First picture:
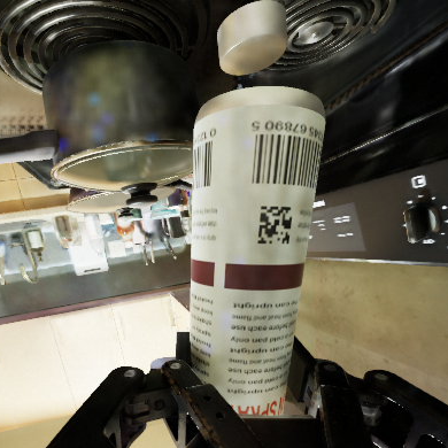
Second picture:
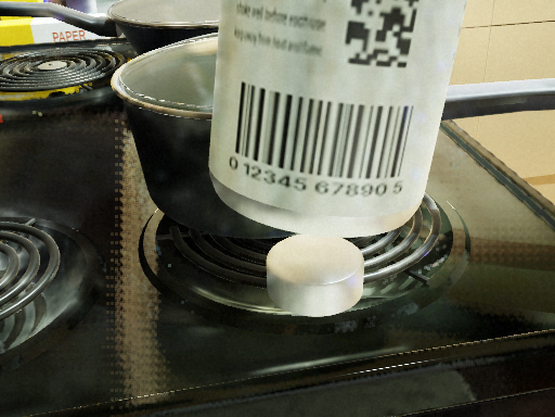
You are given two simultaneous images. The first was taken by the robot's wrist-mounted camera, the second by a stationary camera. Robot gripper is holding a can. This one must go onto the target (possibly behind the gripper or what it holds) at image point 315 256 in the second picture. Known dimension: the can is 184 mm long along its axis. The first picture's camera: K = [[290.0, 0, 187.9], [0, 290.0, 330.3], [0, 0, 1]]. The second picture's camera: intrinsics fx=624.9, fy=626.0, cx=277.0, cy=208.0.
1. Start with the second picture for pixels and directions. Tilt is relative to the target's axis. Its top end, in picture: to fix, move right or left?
left

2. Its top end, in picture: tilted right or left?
right

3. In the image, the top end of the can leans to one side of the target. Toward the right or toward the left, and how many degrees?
Toward the right, 8°

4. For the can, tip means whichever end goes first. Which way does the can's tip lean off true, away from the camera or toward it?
Toward

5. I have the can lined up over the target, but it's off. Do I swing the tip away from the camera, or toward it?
Away from the camera.
